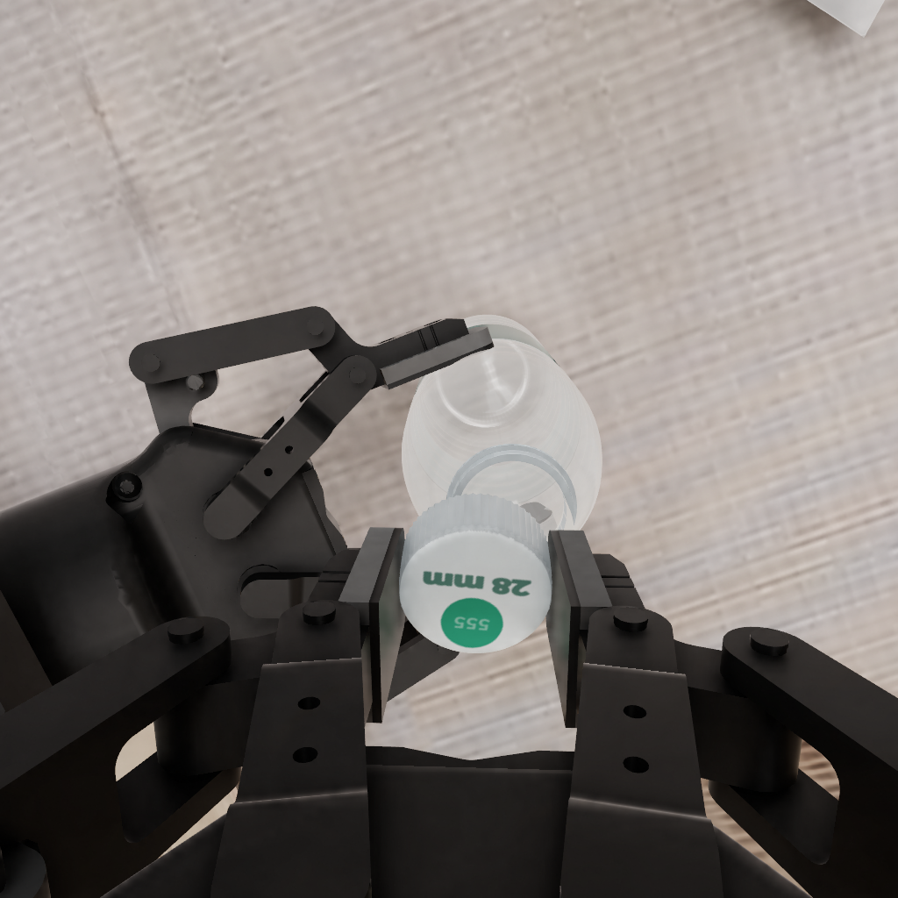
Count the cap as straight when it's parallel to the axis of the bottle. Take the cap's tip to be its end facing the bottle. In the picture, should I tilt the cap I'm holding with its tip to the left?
Yes
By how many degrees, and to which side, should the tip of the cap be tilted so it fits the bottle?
3° to the left
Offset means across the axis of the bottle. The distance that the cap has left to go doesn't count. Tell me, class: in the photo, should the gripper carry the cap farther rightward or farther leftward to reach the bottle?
It should carry it farther rightward.
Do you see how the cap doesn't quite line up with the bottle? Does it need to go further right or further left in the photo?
It needs to go further right.
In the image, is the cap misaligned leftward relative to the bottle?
Yes
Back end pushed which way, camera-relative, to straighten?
Toward the camera.
